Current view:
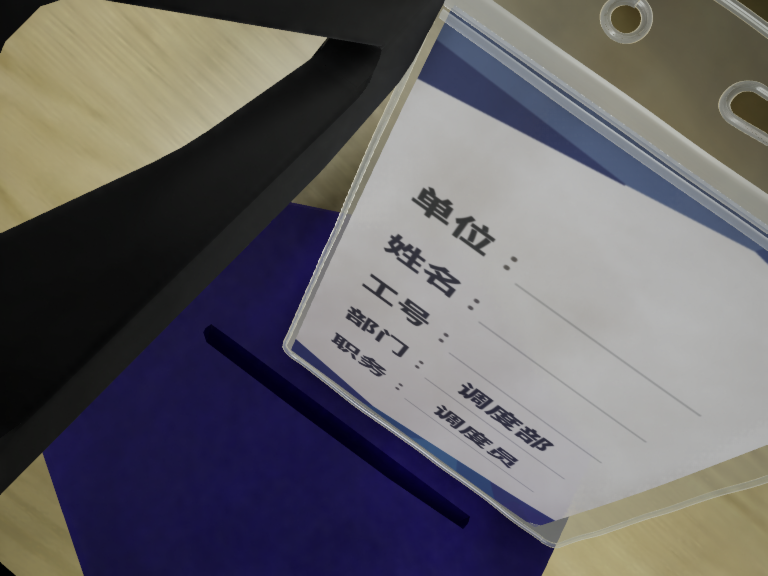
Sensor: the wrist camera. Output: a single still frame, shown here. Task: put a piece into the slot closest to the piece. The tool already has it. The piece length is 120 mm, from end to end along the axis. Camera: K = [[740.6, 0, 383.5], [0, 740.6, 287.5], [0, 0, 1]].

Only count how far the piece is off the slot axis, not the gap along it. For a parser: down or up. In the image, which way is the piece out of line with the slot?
down
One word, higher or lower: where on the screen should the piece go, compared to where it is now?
higher
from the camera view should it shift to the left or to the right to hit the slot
to the left
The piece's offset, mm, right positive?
15.2 mm
